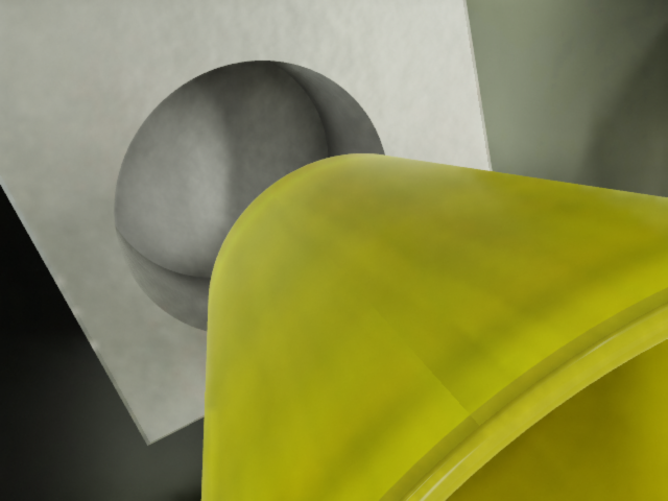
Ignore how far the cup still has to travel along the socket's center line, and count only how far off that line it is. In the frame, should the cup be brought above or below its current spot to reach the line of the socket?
Above
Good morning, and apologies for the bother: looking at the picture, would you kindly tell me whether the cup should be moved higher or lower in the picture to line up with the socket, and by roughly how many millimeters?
Higher, by 7.9 mm
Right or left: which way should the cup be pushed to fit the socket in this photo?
It should be pushed to the left.
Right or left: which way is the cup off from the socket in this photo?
It's off to the right.
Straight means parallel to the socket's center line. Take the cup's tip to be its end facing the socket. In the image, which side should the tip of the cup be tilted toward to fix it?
Left
